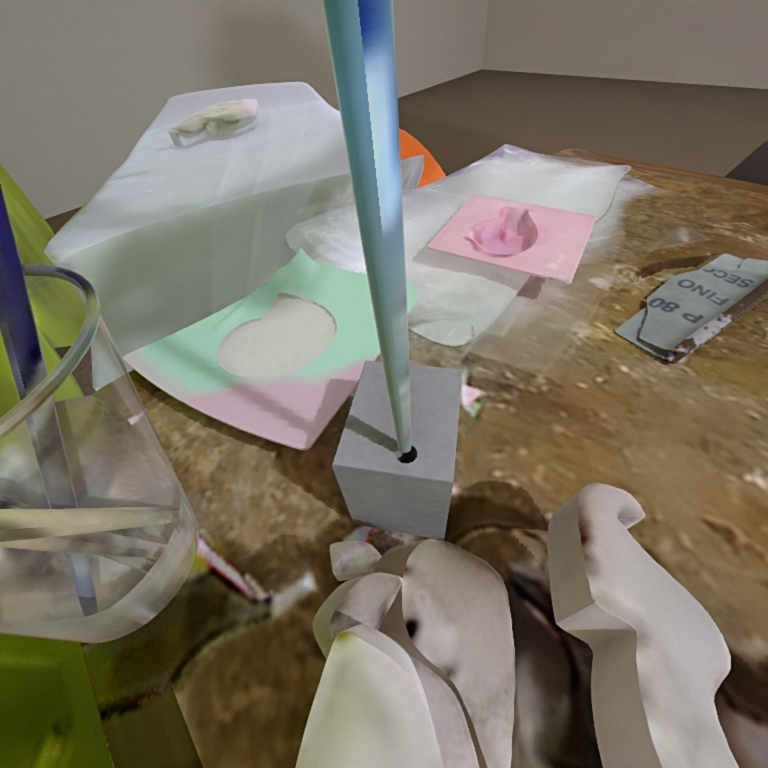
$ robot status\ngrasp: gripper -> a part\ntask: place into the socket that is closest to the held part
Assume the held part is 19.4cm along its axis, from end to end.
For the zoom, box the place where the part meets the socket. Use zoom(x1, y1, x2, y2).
zoom(350, 370, 470, 490)
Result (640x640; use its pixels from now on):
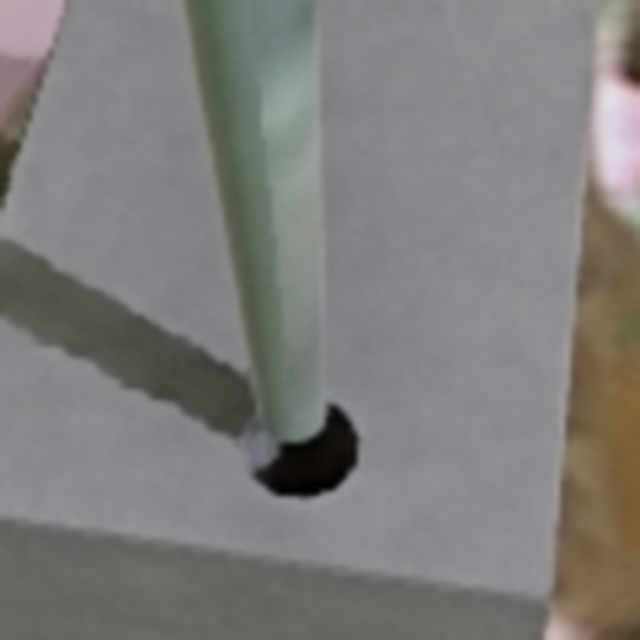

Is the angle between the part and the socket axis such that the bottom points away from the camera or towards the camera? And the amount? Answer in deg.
0.6° towards

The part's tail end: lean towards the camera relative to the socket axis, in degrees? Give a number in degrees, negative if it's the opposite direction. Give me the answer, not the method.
-0.6

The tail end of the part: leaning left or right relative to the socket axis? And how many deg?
1.0° left
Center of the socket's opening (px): (299, 445)
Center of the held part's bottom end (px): (292, 412)
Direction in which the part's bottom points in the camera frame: [0.09, 0.66, 0.75]
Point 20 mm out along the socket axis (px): (287, 214)
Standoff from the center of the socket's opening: 2.4 mm
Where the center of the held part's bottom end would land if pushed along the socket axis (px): (293, 436)
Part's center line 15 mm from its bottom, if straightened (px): (282, 239)
